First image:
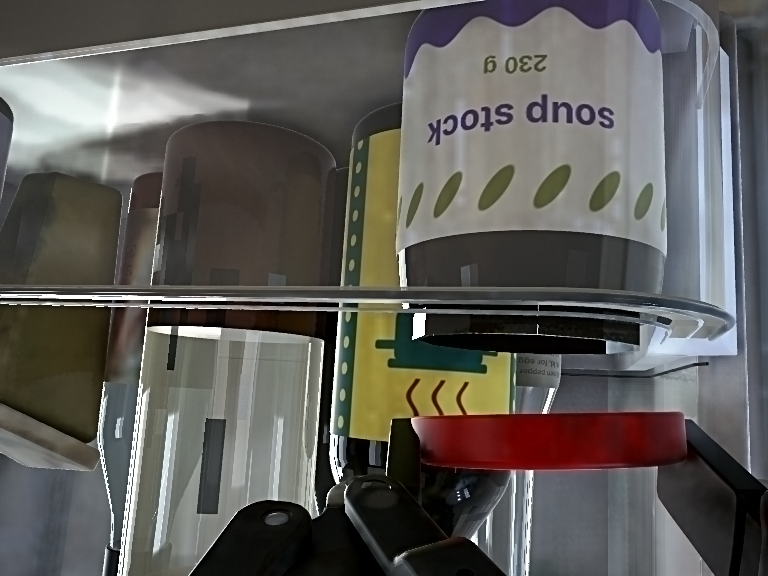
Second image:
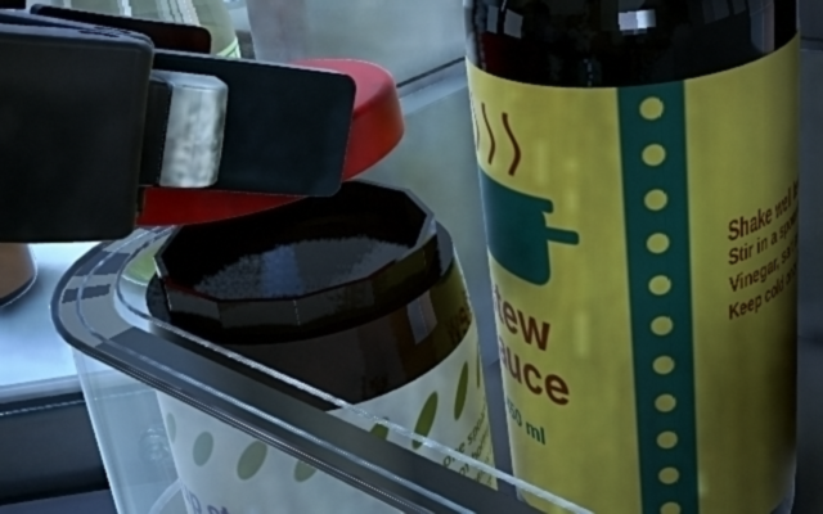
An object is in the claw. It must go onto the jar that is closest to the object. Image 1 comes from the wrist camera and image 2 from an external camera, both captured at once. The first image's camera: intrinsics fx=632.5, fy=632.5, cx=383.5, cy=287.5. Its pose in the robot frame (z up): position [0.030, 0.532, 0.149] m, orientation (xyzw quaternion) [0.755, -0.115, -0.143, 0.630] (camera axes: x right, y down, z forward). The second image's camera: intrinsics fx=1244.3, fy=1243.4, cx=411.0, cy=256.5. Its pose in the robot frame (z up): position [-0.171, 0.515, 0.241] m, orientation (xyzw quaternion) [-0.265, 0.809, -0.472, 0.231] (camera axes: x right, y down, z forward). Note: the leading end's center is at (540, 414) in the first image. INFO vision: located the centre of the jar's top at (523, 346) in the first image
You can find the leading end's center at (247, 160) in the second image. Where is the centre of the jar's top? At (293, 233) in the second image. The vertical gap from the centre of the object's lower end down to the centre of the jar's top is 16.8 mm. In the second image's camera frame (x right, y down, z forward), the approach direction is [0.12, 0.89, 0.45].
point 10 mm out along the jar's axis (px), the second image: (285, 189)
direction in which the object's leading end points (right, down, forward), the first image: [-0.02, -0.98, 0.20]
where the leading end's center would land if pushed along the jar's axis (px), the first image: (542, 345)

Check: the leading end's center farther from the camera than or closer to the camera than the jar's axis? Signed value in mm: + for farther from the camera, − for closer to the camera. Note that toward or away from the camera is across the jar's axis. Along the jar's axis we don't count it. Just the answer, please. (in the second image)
1.6

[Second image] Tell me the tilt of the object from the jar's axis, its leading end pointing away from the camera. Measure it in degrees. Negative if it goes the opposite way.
-4

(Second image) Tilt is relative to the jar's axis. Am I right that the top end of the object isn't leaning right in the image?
Yes
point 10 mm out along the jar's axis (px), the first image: (522, 385)
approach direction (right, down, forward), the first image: [0.07, -0.98, 0.17]
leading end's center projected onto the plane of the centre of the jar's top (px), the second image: (262, 236)
